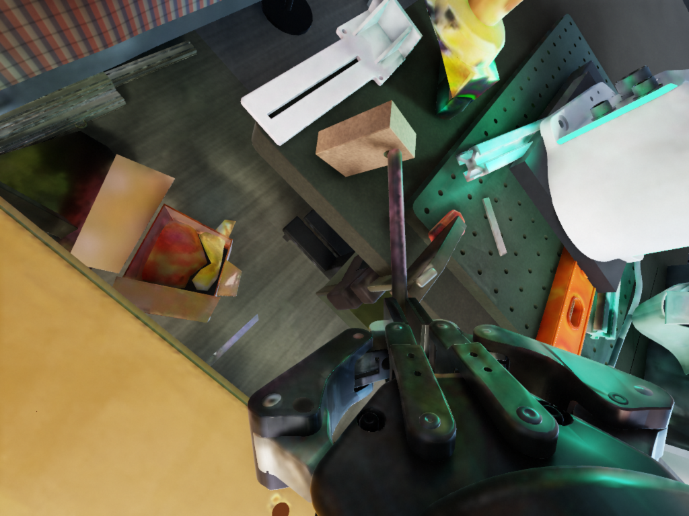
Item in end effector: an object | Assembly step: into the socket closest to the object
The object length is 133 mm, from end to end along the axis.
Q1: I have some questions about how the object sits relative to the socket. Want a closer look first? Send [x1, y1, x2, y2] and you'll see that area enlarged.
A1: [330, 100, 430, 200]
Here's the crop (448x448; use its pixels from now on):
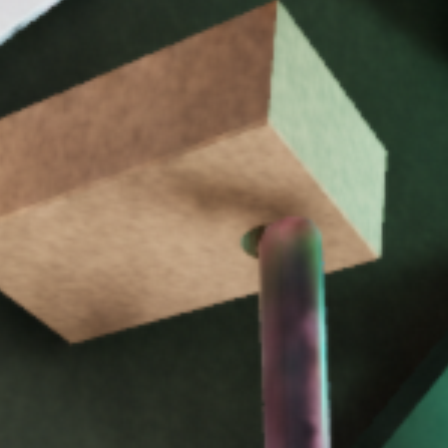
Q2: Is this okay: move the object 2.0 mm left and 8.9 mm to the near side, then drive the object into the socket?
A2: No. That move goes the wrong way. Tilt the object's tail end 5.9° left and 5.1° to the near side, pivoting on its leading end. Shift the object 2.0 mm left and 8.9 mm to the far side. Then slide it straight in.
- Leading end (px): [289, 228]
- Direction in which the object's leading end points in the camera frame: [-0.01, -0.99, 0.13]
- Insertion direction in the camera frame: [0.10, -0.97, 0.21]
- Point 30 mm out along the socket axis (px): [261, 423]
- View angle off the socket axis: 57.2°
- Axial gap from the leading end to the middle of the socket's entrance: 3.3 mm
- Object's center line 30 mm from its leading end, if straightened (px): [275, 417]
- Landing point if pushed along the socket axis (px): [291, 208]
